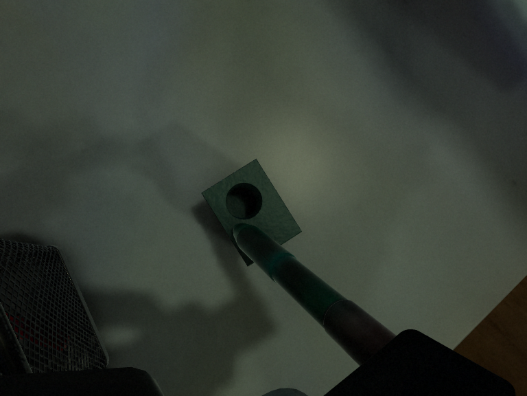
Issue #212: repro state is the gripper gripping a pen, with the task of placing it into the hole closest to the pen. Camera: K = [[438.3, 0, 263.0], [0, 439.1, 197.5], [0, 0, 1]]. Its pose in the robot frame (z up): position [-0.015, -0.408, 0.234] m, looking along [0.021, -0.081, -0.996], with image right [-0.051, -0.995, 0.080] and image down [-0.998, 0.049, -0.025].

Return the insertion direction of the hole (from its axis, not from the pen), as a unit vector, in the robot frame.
[0.00, 0.00, -1.00]
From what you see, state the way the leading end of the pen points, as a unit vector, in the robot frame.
[0.27, 0.31, -0.91]
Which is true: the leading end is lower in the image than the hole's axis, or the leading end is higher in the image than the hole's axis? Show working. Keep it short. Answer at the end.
Leading end at (236,227), hole at (244,201)
Gap along the axis ≈ 1.5 mm
Pushed straight in, it lands at (236,227)
Its miss has a component of 26.1 px down in the image
Scale that way ≈ 2.55 px/mm
Offset = 26.1 / 2.55 = 10.2 mm
=> Lower
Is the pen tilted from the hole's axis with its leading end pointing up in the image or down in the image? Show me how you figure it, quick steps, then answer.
Leading end at (236,227)
50 mm back along its center line: (296,278)
If it were straight, that would be at (240,235)
The difference has a component of 46.1 px down in the image
At about 3.57 px/mm, that's 46.1 / 3.57 = 12.9 mm
Its tail end leans asin(12.9 / 50) = 15° that way, so its leading end points up in the image
=> Up
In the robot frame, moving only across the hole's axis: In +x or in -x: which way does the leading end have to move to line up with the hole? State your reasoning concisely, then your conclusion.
Move right ≈ 2.9 mm, along [-0.05, -1.00, 0.00]
Move down in the image ≈ -10.3 mm, along [-1.00, 0.05, 0.00]
x: 2.9 × -0.05 + -10.3 × -1.0 = 10.2 mm
=> +x
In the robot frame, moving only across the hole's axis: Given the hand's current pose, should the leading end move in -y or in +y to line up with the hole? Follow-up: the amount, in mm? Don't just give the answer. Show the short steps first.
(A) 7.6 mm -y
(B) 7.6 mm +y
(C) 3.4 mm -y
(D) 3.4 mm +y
Move right ≈ 2.9 mm, along [-0.05, -1.00, 0.00]
Move down in the image ≈ -10.3 mm, along [-1.00, 0.05, 0.00]
y: 2.9 × -1.0 + -10.3 × 0.05 = -3.4 mm
=> C
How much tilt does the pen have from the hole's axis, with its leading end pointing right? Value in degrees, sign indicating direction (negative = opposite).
-19
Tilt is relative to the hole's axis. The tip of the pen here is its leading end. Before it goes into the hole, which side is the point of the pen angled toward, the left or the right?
It's angled toward the left.
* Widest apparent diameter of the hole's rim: 37 px
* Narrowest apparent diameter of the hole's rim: 36 px
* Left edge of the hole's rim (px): (225,201)
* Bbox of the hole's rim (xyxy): [225, 182, 262, 219]
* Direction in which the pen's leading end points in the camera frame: [-0.40, -0.24, 0.89]
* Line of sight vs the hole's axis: 2°
